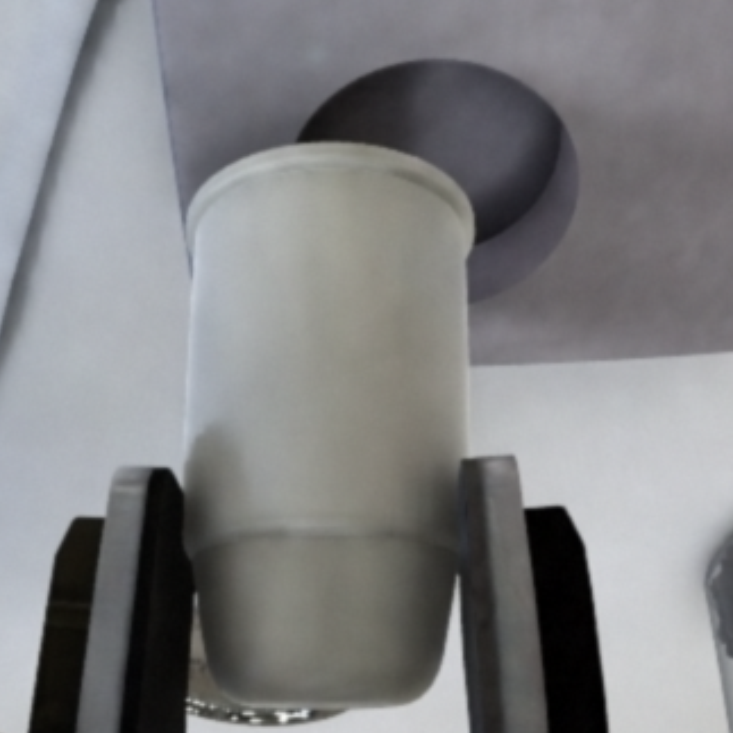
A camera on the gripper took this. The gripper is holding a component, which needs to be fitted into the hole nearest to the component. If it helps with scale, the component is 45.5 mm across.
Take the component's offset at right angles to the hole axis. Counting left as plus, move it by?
-16.8 mm
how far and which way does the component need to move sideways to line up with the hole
16.8 mm right
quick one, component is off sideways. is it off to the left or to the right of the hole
to the left
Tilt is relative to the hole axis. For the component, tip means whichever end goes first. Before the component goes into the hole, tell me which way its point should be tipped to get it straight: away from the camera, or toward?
Away
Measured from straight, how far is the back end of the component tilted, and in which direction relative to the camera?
22°, away from the camera
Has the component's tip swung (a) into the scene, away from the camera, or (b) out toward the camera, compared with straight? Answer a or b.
b
